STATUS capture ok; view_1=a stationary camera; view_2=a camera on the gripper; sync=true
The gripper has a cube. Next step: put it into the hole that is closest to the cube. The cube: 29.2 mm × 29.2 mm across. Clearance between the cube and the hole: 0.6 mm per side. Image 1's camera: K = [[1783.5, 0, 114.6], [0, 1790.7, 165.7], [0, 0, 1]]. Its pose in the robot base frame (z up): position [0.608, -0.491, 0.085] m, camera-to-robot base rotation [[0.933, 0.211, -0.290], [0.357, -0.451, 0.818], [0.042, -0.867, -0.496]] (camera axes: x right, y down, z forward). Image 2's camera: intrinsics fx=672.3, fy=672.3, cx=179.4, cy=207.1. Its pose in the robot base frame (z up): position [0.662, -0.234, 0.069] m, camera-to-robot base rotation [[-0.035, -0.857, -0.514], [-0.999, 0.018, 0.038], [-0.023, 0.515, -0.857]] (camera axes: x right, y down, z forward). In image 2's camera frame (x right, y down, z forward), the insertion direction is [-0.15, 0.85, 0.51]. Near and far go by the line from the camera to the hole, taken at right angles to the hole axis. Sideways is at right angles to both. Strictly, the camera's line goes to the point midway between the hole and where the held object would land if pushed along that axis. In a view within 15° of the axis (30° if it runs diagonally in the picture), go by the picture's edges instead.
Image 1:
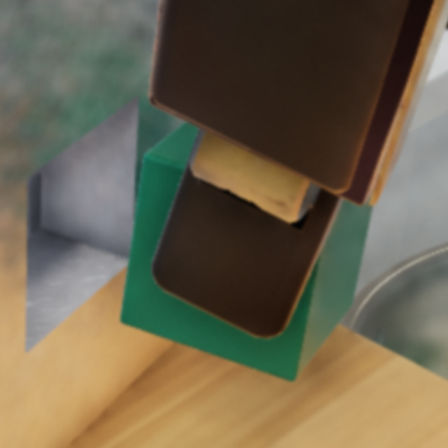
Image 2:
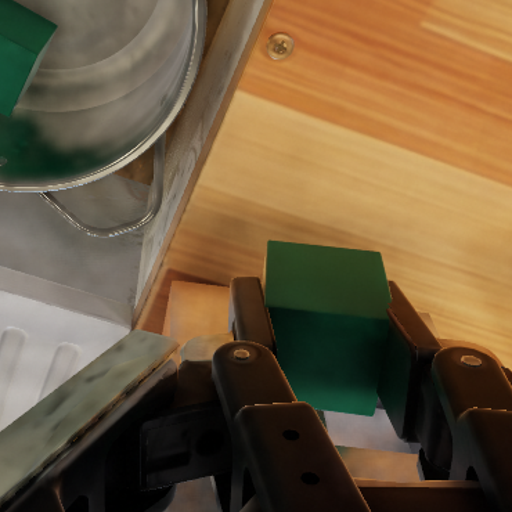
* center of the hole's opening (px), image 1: (82, 222)
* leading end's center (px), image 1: (167, 206)
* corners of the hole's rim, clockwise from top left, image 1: (27, 177), (139, 94), (130, 261), (25, 354)
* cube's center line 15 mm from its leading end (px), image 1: (255, 234)
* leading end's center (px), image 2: (310, 369)
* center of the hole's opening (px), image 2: (377, 403)
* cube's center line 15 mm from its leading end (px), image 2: (318, 323)
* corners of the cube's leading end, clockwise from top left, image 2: (256, 327), (361, 339), (373, 418), (251, 402)
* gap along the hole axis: 4 mm
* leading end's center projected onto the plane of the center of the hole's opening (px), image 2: (306, 381)
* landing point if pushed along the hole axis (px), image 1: (143, 198)
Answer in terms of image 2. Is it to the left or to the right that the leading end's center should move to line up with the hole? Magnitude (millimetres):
19 mm right
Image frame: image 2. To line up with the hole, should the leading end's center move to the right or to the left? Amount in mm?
19 mm right
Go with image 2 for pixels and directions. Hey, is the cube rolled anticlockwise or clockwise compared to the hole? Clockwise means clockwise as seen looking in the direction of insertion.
clockwise
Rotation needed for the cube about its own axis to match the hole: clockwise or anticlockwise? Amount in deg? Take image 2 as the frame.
7° anticlockwise
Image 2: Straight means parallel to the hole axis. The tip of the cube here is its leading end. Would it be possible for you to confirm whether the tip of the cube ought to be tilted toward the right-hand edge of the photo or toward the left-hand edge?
It ought to be tilted toward the left-hand edge.
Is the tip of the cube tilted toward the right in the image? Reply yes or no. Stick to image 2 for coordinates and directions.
yes
